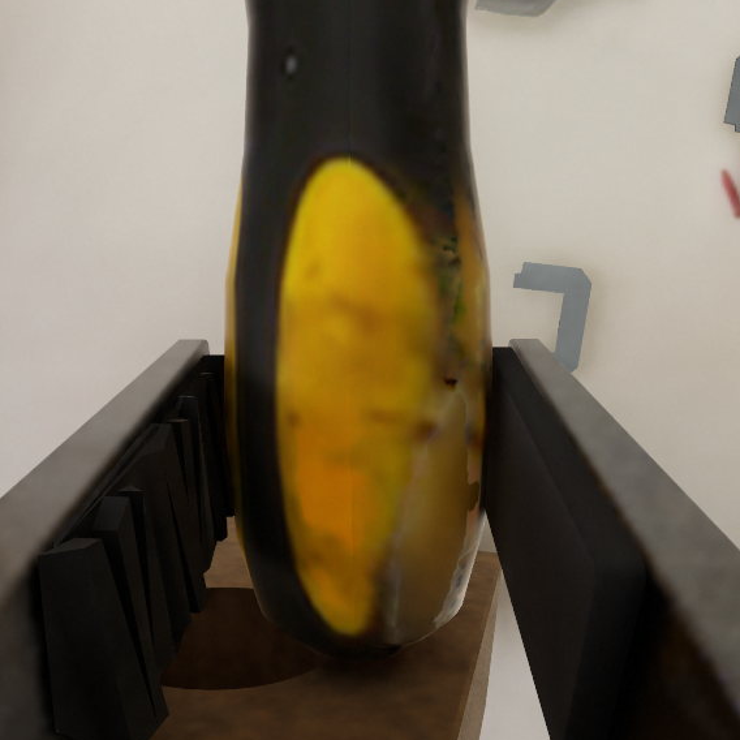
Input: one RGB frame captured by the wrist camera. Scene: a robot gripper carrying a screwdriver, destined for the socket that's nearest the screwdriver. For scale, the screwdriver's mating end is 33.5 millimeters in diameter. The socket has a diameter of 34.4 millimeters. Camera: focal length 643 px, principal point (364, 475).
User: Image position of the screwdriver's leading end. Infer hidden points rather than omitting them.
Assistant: (360, 632)
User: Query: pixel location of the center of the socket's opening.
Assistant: (223, 629)
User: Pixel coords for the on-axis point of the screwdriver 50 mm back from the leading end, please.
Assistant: (362, 271)
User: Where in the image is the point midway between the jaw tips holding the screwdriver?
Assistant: (358, 414)
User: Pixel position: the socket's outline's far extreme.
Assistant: (236, 587)
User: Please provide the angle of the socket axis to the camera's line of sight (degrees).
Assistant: 66°
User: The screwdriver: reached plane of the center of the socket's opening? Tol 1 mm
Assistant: yes
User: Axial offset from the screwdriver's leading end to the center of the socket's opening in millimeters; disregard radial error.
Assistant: 0.8 mm
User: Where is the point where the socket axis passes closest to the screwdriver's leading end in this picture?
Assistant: (224, 624)
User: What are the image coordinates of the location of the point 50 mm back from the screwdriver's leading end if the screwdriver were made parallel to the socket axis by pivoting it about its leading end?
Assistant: (388, 275)
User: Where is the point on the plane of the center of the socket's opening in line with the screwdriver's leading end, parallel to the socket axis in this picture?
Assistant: (359, 637)
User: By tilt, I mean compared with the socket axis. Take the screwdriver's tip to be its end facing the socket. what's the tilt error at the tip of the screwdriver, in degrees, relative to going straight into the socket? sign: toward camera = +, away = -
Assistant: -7°
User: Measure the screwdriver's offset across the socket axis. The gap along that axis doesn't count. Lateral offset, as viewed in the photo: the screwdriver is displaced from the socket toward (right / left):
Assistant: Right
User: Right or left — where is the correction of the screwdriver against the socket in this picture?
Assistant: Left
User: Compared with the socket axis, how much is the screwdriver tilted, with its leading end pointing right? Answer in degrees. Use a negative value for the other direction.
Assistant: 4
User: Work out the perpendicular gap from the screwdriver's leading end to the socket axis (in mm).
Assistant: 19.6 mm
